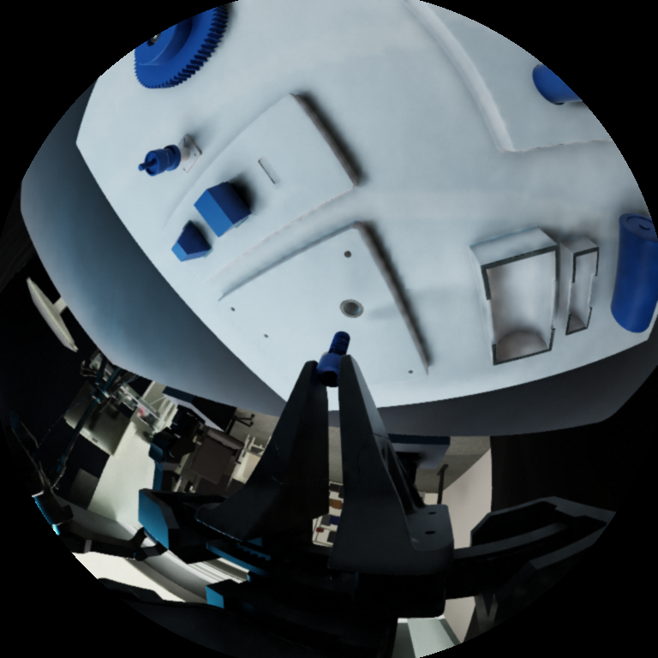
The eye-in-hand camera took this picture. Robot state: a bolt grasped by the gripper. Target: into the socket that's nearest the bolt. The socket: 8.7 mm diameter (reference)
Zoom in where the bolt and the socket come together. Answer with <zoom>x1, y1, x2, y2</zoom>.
<zoom>260, 280, 410, 430</zoom>
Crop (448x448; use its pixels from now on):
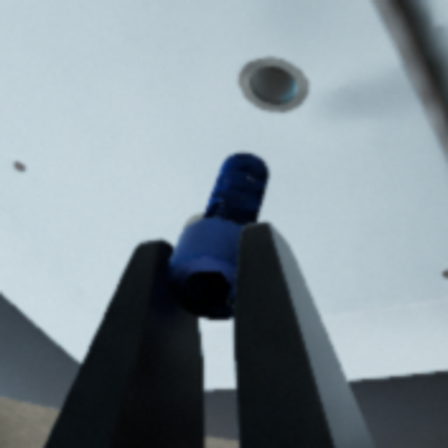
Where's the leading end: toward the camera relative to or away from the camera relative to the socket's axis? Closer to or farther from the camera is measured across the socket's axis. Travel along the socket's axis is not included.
Away
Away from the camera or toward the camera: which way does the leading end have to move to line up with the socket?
Toward
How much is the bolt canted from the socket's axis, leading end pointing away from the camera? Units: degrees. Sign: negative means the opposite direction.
11.3
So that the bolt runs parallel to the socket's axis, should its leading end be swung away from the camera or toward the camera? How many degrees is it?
Toward, 11.3 deg
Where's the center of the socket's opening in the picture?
[273, 85]
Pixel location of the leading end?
[245, 171]
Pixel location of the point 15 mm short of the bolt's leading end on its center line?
[228, 227]
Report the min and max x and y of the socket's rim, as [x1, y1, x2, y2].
[249, 66, 297, 104]
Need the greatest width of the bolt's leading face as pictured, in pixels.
49 px
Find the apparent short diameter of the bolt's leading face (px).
39 px
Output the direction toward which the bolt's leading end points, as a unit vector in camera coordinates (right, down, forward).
[0.22, -0.53, 0.82]
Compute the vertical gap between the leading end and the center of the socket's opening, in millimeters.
17.1 mm
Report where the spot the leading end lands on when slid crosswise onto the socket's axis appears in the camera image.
[254, 151]
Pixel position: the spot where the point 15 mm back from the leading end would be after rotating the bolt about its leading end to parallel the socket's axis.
[224, 240]
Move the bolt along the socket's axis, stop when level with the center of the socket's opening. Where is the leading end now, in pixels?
[264, 105]
